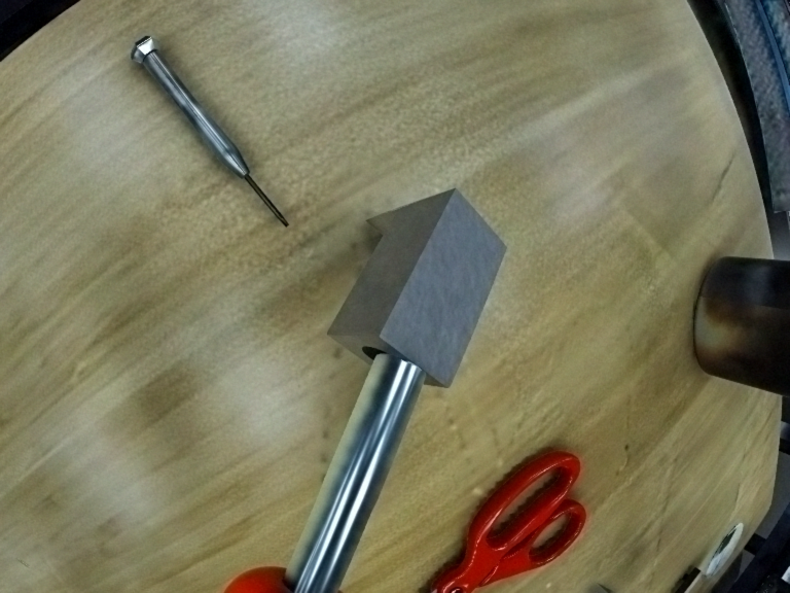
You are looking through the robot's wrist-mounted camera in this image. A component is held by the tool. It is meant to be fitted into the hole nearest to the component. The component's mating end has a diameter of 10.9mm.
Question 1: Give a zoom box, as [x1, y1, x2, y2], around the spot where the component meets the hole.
[290, 320, 550, 580]
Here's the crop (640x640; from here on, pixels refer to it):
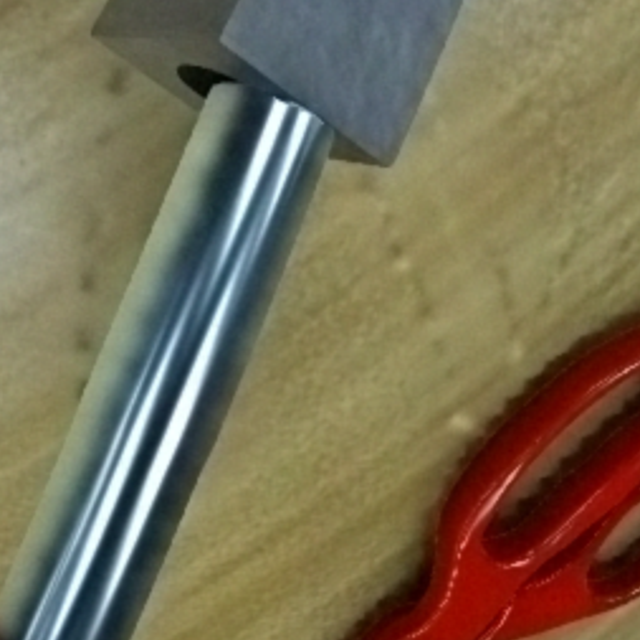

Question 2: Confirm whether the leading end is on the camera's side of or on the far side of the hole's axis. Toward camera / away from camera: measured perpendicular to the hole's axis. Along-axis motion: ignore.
Camera's side

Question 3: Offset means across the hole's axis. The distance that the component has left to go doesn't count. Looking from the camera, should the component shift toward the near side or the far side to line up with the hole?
Far side

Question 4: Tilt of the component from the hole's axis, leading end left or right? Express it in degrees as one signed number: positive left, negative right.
4

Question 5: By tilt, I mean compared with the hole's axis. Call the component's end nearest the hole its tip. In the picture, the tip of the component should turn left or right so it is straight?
right

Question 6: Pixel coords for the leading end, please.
(274, 108)

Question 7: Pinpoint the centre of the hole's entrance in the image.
(235, 98)

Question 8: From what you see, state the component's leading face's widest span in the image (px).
133

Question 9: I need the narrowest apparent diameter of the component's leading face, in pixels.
31

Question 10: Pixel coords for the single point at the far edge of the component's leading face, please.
(266, 121)

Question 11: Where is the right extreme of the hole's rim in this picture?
(295, 128)

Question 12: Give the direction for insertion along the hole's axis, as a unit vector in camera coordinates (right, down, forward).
[0.43, -0.82, 0.39]

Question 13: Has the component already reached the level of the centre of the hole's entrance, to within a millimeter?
Yes

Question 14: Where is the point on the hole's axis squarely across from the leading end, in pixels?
(231, 107)

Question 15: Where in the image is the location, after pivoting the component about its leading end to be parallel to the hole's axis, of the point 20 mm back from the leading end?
(163, 332)

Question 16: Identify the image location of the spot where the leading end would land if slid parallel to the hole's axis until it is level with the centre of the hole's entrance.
(279, 99)
